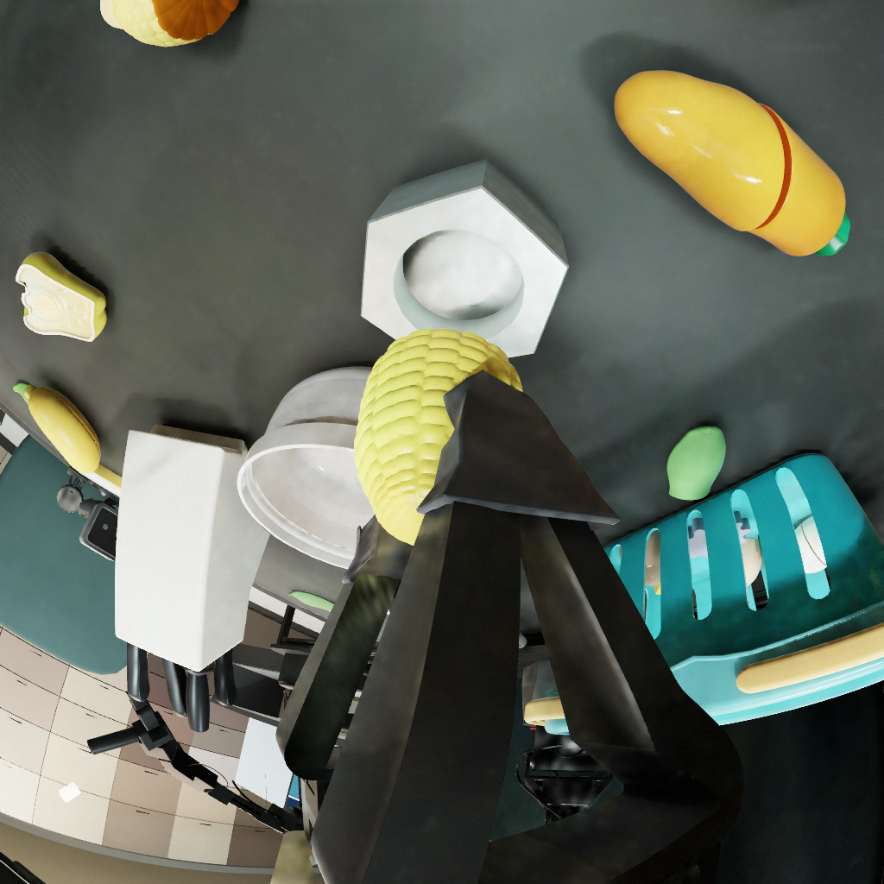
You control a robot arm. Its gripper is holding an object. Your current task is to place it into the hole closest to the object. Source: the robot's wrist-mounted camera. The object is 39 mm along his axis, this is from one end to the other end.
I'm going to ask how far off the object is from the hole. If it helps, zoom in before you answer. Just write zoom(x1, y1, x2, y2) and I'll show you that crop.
zoom(180, 80, 670, 570)
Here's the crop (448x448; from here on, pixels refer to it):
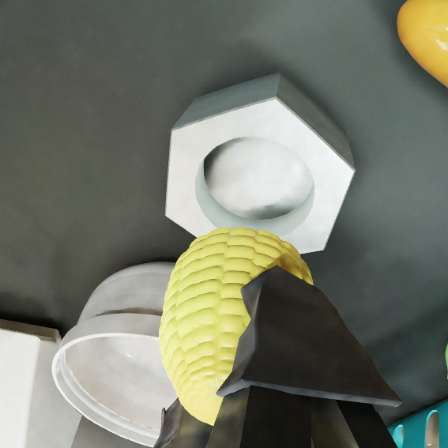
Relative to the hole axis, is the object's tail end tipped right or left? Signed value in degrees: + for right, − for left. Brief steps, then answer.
Leading end at (241, 286)
20 mm back along its center line: (232, 343)
If it were straight, that would be at (230, 348)
The difference has a component of 1.3 px right
At about 4.48 px/mm, that's 1.3 / 4.48 = 0.3 mm
Its tail end leans asin(0.3 / 20) = 1° that way, so its leading end points left
Final answer: 1
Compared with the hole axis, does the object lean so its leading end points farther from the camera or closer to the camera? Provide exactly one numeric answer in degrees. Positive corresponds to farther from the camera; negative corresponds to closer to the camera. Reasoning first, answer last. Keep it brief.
Leading end at (241, 286)
20 mm back along its center line: (232, 343)
If it were straight, that would be at (230, 348)
The difference has a component of 4.7 px closer to the camera
At about 2.69 px/mm, that's 4.7 / 2.69 = 1.7 mm
Its tail end leans asin(1.7 / 20) = 5° that way, so its leading end points farther from the camera
Final answer: 5
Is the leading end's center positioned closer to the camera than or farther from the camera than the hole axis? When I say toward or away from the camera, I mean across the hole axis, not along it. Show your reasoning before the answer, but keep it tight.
Leading end at (241, 286), hole at (253, 192)
Gap along the axis ≈ 36.0 mm
Pushed straight in, it lands at (255, 211)
Its miss has a component of 18.0 px farther from the camera
Scale that way ≈ 2.61 px/mm
Offset = 18.0 / 2.61 = 6.9 mm
Final answer: Farther
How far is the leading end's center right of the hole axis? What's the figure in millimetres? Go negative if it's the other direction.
1.8
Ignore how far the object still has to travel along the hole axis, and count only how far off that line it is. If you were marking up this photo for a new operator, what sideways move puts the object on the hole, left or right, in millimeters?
Left, 1.8 mm
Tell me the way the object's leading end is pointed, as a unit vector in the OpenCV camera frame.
[0.10, -0.71, 0.70]
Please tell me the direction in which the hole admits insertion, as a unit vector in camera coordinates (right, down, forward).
[0.13, -0.76, 0.63]
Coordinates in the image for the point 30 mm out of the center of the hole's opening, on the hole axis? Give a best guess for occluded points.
(241, 250)
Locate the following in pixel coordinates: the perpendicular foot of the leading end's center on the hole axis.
(238, 266)
